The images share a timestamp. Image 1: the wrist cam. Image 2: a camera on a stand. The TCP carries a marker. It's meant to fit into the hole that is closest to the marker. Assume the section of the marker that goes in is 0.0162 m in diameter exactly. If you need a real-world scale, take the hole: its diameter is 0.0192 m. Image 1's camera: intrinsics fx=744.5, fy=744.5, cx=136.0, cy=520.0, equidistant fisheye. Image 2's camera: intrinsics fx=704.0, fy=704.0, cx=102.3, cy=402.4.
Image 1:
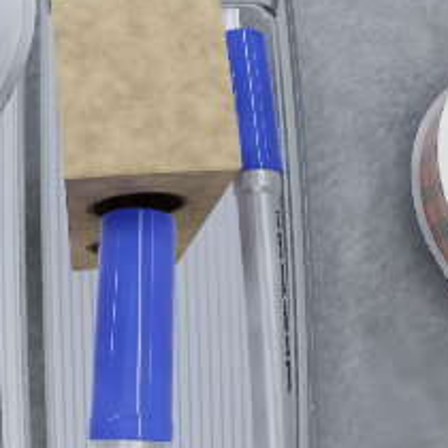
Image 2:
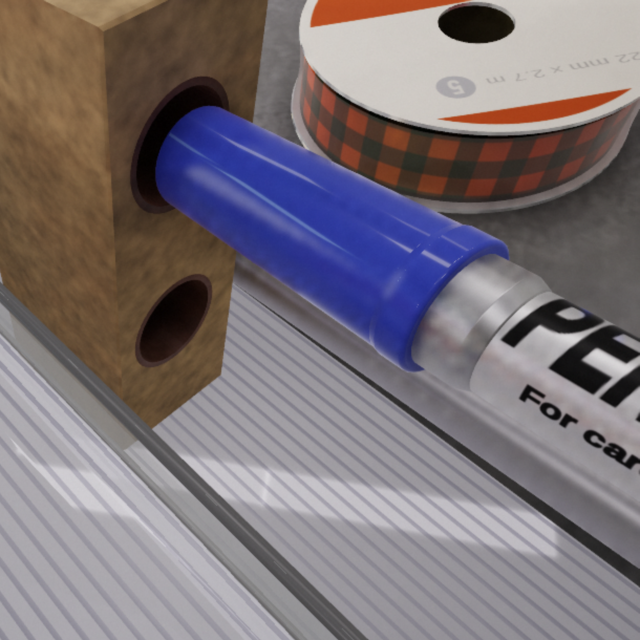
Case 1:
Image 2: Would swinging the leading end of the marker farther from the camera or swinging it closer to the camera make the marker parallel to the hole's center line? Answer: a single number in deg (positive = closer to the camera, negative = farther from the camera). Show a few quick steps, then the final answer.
If it were straight, the marker would be seen about 56° from end-on
It's seen about 47° from end-on
Its back end leans 56 - 47 = 9° closer to the camera, so its leading end points farther from the camera
Final answer: 9
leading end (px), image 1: (138, 219)
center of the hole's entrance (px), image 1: (138, 206)
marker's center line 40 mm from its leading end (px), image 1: (131, 407)
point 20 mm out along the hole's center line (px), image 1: (146, 297)
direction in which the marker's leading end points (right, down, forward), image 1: [0.03, -1.00, -0.05]
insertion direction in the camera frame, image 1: [-0.09, -0.98, -0.16]
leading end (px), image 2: (194, 156)
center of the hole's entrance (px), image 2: (181, 148)
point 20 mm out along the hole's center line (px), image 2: (281, 205)
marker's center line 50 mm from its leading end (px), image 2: (477, 324)
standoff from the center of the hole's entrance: 3.0 mm
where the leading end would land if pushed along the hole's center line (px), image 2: (180, 148)
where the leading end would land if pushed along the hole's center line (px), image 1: (136, 206)

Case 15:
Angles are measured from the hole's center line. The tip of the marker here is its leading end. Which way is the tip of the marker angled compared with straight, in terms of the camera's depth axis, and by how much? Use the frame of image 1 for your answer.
Away from the camera, 6°
